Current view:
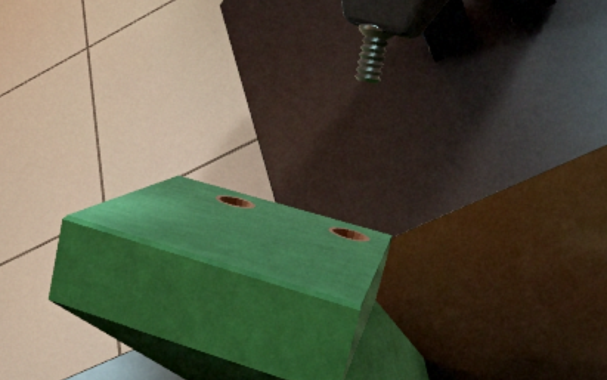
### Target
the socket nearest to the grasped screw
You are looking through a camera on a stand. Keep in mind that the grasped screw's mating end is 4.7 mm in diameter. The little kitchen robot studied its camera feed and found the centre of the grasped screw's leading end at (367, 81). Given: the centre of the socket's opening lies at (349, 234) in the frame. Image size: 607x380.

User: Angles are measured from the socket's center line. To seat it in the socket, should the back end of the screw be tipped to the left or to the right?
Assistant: right
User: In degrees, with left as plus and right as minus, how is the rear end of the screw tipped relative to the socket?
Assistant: +2.9°
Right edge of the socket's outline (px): (366, 238)
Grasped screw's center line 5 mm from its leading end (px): (372, 54)
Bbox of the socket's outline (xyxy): [332, 228, 366, 240]
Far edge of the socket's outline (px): (350, 230)
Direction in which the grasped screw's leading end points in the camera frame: [-0.17, 0.97, 0.16]
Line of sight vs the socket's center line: 76.5°
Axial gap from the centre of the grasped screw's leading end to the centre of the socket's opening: 28.6 mm
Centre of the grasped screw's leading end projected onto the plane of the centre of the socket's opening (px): (329, 231)
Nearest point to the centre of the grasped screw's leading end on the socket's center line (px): (387, 86)
